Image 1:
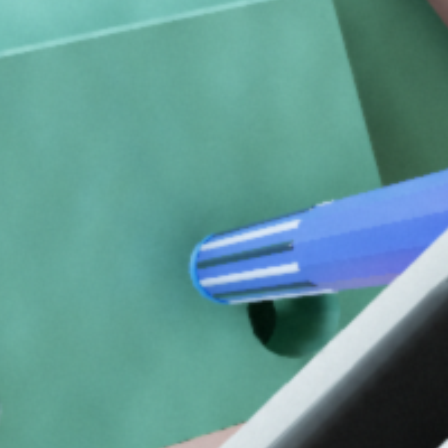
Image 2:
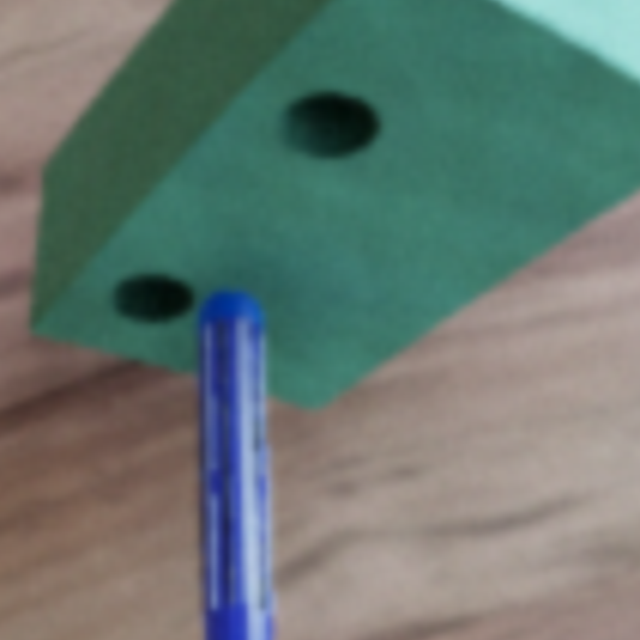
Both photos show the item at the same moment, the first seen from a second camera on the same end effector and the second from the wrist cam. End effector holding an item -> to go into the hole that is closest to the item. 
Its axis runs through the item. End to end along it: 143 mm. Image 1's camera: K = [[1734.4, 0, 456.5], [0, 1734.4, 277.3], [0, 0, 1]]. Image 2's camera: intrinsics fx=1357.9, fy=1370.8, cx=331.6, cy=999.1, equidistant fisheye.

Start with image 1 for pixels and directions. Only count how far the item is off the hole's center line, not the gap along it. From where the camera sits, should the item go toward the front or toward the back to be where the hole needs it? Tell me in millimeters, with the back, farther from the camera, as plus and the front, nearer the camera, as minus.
+7.3 mm
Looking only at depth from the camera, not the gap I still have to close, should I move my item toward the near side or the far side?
Toward the far side.
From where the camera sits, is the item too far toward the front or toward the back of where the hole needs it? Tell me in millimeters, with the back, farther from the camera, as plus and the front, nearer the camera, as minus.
-7.3 mm
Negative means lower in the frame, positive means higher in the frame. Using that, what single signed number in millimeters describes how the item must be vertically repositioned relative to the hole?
-4.9 mm
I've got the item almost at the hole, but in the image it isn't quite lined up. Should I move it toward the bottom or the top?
bottom
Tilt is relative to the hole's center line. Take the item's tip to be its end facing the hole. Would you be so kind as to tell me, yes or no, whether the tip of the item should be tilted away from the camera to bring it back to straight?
No
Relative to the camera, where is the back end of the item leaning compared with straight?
Toward the camera
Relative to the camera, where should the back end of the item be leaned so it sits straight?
Away from the camera
